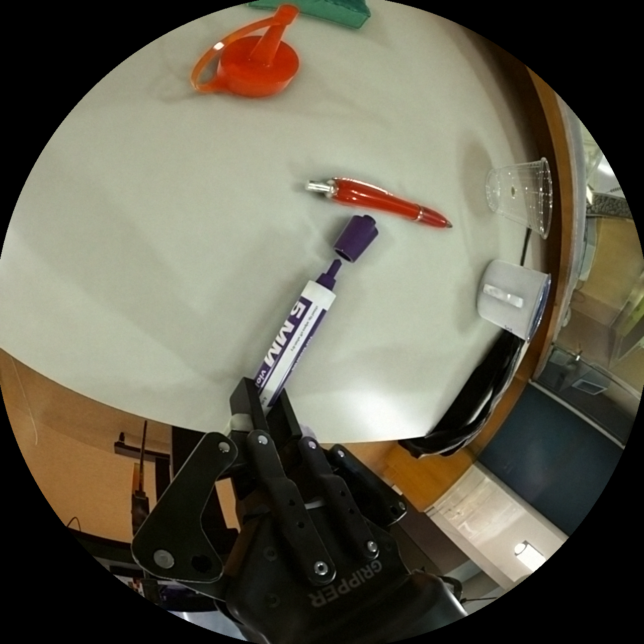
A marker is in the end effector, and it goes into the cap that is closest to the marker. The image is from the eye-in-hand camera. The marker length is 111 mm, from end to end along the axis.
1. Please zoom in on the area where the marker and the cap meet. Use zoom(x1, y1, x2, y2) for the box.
zoom(260, 220, 360, 320)
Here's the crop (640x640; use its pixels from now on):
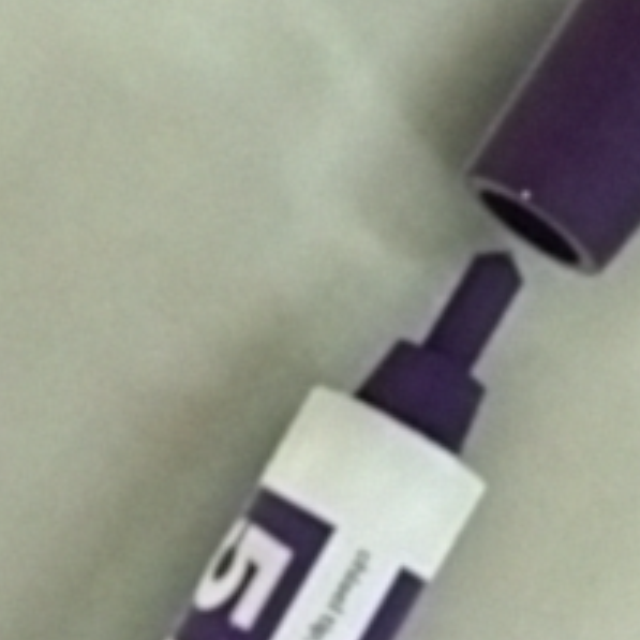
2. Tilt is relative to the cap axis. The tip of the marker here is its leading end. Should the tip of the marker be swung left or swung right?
It should be swung right.
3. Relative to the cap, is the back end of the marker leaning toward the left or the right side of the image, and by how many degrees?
Toward the right side, 5 degrees
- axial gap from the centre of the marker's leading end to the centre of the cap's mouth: 4 mm
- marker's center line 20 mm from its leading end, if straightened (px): (376, 433)
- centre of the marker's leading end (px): (510, 249)
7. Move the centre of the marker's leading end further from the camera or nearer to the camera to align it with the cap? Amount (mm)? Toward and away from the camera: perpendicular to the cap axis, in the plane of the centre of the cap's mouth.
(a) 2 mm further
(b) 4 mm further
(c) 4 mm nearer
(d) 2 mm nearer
b
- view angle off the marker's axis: 76 degrees
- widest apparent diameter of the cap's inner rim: 124 px
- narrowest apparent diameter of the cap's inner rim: 28 px
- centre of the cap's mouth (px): (529, 227)
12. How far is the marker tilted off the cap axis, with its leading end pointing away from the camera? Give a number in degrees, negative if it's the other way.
2
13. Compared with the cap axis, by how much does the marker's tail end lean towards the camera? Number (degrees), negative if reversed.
2
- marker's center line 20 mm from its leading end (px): (395, 444)
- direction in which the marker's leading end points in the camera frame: [0.50, -0.86, -0.04]
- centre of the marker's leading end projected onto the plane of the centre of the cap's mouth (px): (534, 218)
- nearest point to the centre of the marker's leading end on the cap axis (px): (506, 257)
